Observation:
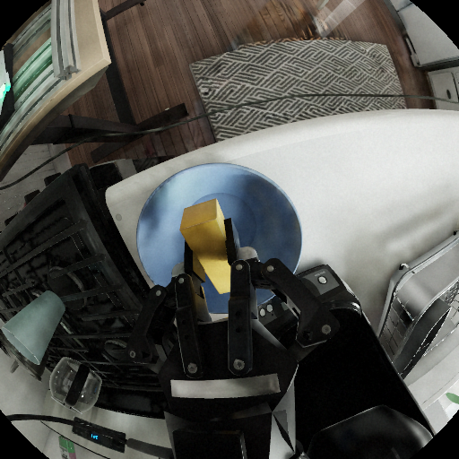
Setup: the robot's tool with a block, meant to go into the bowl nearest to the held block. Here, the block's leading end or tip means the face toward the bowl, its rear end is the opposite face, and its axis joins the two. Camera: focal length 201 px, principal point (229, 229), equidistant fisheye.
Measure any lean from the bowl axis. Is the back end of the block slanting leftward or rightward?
It slants rightward.
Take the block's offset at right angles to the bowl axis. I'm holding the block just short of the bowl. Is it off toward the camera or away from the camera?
It's off toward the camera.
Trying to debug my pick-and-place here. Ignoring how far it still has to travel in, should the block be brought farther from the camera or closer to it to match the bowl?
Farther
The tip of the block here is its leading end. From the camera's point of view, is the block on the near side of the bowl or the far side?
The near side.
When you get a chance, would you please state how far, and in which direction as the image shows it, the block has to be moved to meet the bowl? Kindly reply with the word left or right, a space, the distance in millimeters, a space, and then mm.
right 2.1 mm
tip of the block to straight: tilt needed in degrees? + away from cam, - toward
+16°
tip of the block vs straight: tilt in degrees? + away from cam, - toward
-16°
